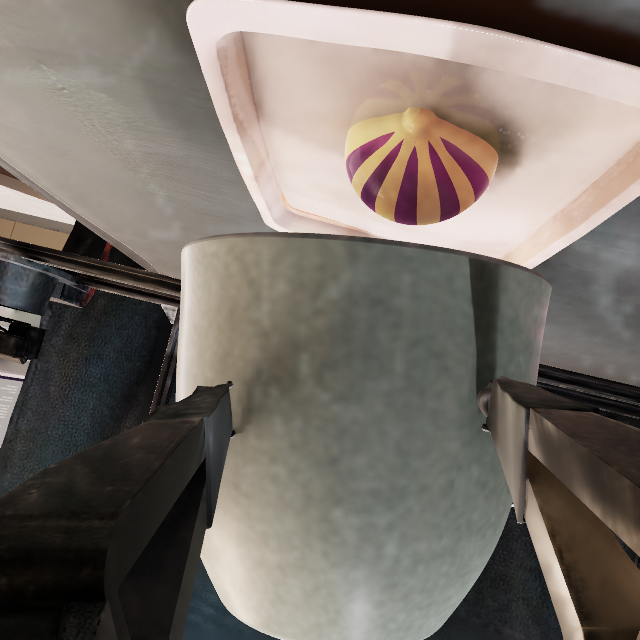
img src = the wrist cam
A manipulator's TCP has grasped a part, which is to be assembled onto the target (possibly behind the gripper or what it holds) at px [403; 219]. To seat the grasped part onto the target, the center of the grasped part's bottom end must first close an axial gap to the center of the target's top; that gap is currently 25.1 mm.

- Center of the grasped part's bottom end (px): [362, 272]
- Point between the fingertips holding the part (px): [355, 390]
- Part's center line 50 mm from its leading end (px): [348, 415]
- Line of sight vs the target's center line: 71°
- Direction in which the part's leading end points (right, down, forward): [0.10, -0.99, 0.07]
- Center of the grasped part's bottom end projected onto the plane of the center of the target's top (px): [378, 205]
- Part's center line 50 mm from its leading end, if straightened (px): [328, 412]
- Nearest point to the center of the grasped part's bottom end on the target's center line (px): [388, 284]

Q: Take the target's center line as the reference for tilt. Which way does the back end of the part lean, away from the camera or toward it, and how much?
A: Away from the camera, 4 degrees.

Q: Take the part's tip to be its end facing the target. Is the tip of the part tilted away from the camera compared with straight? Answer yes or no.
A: no

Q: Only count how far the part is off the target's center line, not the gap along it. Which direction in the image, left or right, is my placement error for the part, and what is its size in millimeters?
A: Left, 10 mm

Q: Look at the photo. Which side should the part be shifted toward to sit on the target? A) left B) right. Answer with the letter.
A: B

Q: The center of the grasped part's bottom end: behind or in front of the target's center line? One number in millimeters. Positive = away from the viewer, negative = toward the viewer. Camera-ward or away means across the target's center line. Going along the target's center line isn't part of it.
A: -9
